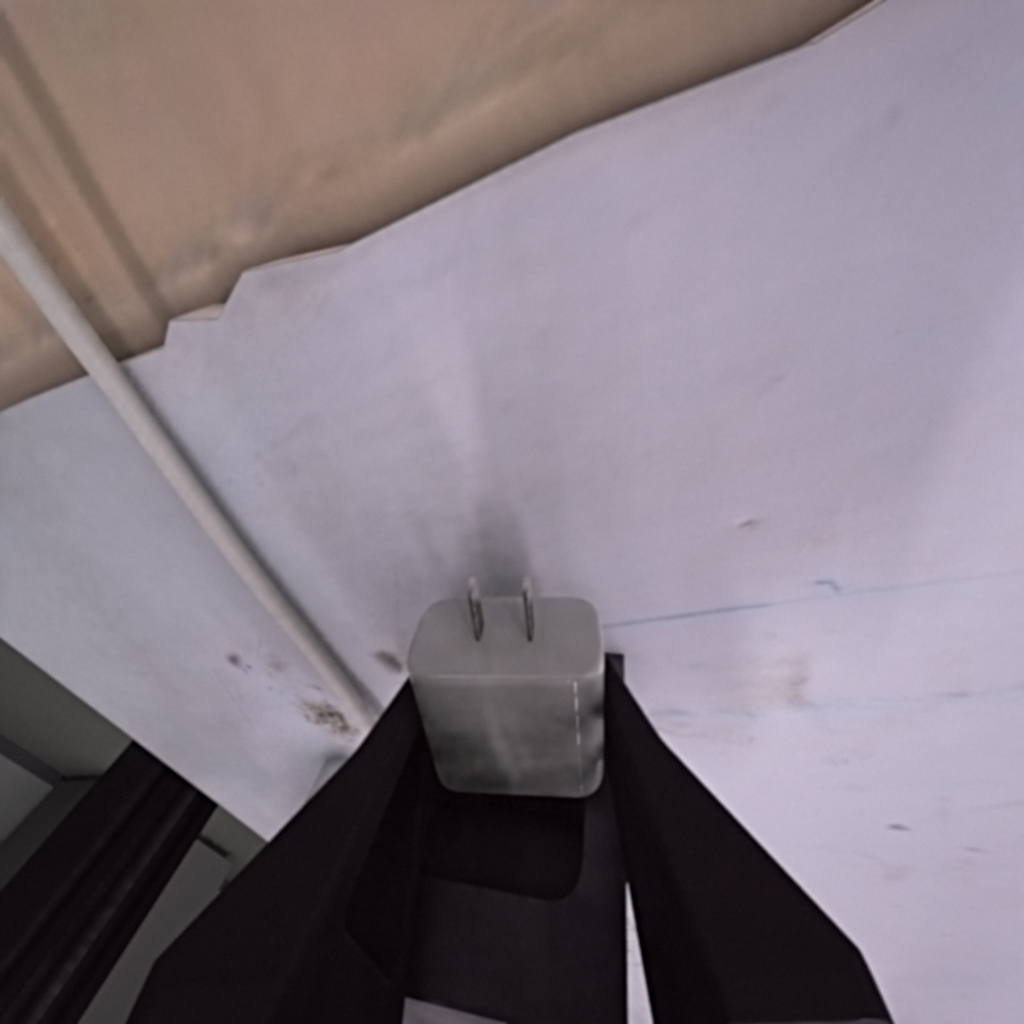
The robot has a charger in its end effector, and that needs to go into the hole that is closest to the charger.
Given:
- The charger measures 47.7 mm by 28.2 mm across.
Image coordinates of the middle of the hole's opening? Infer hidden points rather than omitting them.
(490,818)
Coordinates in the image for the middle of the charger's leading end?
(521,751)
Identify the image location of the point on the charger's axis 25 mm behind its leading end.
(513,695)
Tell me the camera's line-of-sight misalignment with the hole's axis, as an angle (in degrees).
24°
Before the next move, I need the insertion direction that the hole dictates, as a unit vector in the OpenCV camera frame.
[0.08, 0.83, 0.56]
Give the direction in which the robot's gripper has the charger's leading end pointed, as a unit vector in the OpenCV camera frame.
[0.09, 0.86, 0.50]
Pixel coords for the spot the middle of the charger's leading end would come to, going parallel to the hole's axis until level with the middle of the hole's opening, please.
(521,756)
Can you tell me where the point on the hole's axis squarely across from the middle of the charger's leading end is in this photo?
(489,813)
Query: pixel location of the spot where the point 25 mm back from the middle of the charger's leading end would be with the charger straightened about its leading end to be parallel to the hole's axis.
(515,701)
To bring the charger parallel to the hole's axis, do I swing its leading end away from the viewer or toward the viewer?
away
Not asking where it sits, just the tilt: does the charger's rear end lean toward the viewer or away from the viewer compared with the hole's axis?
away
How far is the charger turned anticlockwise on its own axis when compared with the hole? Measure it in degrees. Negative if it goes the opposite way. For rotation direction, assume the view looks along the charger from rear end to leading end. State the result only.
6
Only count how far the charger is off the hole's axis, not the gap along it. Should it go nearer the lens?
Yes
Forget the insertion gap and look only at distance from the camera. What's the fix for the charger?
Move it toward the camera.
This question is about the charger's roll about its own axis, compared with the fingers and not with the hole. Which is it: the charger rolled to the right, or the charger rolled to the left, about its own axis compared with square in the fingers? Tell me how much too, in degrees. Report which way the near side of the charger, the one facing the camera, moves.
left, 5°
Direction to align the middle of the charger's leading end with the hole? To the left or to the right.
left
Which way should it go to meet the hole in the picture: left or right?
Left
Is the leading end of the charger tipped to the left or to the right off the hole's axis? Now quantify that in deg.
0°
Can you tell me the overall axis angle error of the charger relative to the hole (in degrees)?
4°
